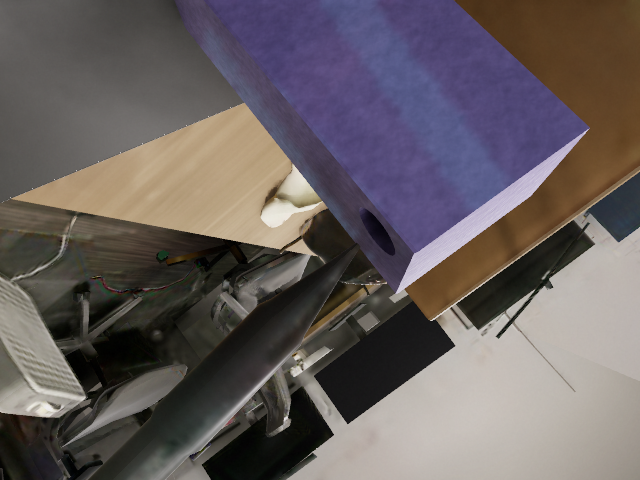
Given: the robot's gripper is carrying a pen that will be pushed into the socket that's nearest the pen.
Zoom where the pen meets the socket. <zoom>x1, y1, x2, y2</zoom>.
<zoom>200, 160, 410, 370</zoom>
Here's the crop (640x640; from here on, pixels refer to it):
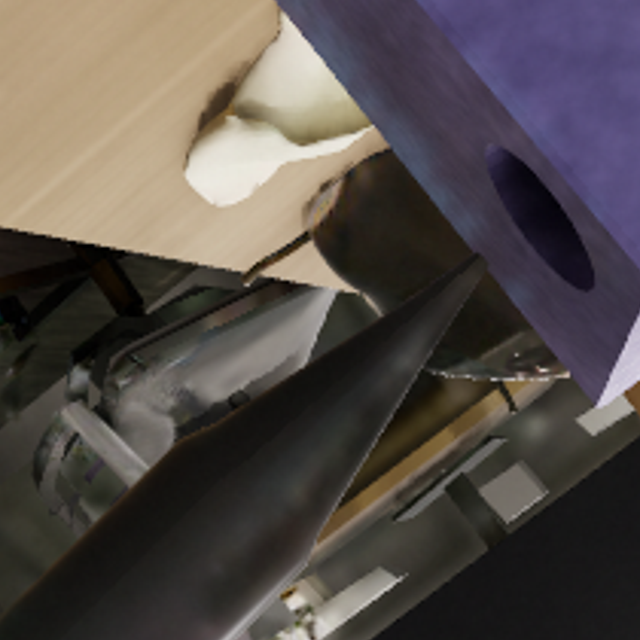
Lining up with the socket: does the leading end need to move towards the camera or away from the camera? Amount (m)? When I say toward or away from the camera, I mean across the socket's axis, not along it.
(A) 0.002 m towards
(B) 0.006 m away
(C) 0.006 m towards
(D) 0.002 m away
C
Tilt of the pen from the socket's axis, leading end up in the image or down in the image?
up
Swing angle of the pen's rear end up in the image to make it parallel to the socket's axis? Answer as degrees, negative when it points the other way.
10
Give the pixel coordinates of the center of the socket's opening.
(539, 218)
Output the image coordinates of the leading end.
(482, 258)
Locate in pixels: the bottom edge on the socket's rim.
(590, 291)
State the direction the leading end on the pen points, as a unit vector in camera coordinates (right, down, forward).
[0.70, -0.70, 0.15]
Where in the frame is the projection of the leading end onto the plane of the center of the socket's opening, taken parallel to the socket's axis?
(518, 233)
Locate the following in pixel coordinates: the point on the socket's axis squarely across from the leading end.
(500, 245)
